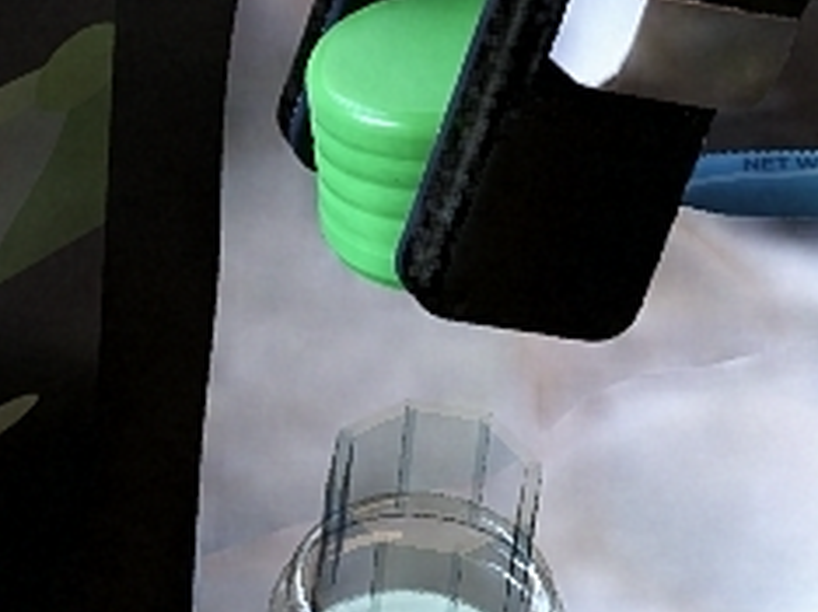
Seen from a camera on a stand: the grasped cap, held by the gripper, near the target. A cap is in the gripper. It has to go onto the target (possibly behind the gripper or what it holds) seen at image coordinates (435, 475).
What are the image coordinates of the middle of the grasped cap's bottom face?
(465, 223)

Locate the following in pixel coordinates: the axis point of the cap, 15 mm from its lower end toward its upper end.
(450, 76)

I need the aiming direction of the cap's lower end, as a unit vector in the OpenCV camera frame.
[0.05, 0.81, 0.59]

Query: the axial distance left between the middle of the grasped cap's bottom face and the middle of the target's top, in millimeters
27 mm

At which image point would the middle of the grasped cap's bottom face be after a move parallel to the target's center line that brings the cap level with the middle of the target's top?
(441, 436)

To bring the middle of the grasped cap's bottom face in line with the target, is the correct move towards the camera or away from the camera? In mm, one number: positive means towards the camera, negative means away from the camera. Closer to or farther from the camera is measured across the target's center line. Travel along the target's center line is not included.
5

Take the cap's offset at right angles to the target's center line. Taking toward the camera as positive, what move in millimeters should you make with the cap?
5 mm

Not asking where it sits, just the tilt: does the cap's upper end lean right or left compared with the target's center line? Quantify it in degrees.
Left, 10 degrees

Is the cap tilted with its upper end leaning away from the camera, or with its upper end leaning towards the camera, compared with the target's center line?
Away

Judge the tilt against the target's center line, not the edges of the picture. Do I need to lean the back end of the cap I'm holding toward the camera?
Yes.

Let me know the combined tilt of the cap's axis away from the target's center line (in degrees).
15 degrees
